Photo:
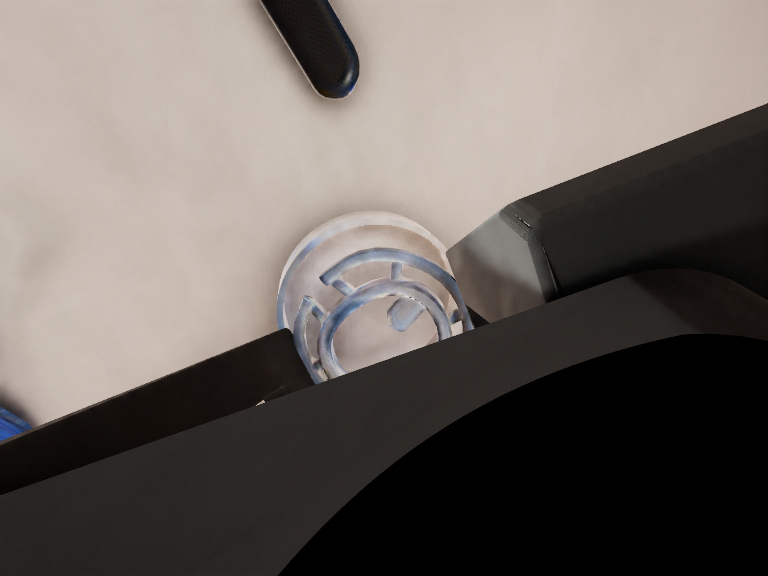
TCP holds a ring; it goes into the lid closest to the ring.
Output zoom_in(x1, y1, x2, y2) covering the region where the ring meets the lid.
zoom_in(200, 100, 550, 450)
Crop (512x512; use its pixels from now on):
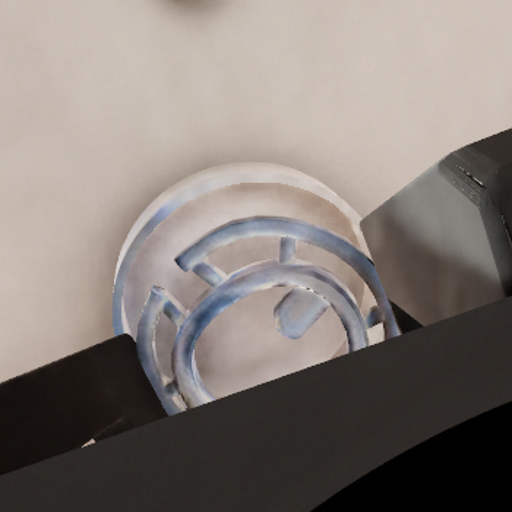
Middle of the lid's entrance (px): (254,309)
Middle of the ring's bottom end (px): (265,344)
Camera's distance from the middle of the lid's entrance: 12.2 cm
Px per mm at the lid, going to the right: 5.9
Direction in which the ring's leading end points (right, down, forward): [-0.01, -0.39, 0.92]
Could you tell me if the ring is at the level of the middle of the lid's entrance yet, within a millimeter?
No
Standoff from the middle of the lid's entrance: 17.3 mm
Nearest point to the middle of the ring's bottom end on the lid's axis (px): (274,358)
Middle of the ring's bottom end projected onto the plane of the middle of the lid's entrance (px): (246,296)
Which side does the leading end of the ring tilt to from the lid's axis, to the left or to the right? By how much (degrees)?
Right, 9.8°
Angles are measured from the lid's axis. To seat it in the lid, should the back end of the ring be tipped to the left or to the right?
right
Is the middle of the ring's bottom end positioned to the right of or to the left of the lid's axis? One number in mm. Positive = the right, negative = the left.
-0.5
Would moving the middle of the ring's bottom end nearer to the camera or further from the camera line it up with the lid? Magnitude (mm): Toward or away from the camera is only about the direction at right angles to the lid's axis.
Further, 2.7 mm
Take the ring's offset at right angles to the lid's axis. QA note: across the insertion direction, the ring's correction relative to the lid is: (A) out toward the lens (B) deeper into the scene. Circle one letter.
B
